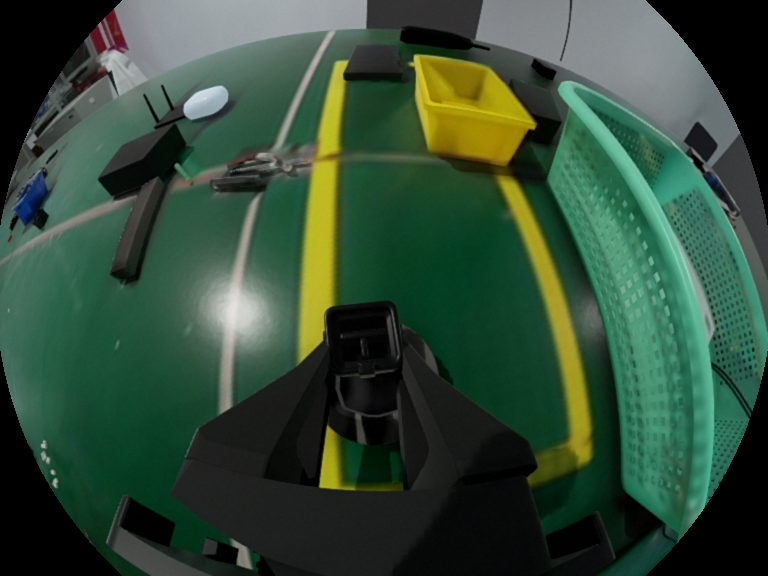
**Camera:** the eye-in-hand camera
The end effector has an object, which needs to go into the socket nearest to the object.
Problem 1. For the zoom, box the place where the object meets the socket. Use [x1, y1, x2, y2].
[250, 230, 470, 450]
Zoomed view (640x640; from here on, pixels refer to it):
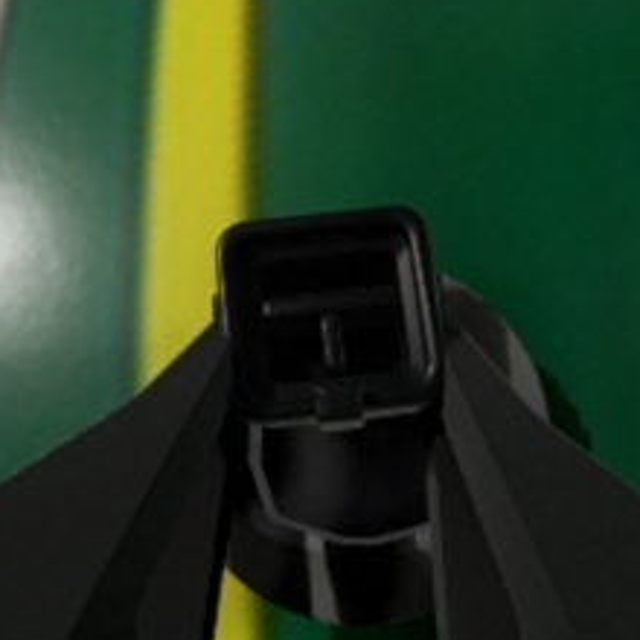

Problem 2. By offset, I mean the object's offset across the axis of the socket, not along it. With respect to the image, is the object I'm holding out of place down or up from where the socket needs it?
up

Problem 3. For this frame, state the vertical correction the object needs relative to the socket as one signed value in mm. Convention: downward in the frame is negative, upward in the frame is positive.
-16 mm

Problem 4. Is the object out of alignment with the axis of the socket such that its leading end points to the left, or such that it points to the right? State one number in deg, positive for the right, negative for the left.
+1

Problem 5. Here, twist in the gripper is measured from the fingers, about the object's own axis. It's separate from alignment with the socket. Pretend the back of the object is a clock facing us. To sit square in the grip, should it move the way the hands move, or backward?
It should move the way the hands move, 9°.

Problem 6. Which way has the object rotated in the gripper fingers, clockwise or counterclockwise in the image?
Counterclockwise

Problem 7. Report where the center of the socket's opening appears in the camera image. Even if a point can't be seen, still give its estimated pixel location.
(361, 437)

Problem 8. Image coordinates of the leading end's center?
(334, 342)

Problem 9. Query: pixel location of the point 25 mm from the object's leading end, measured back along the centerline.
(327, 306)

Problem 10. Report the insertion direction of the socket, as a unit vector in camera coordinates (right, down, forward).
[-0.05, 0.40, 0.91]

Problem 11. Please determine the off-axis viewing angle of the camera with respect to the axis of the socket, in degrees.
4°

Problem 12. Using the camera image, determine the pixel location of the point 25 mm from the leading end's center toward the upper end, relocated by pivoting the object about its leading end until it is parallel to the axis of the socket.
(330, 306)

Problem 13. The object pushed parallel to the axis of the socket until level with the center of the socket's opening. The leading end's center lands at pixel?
(334, 342)

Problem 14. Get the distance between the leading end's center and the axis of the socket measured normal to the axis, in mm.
16 mm
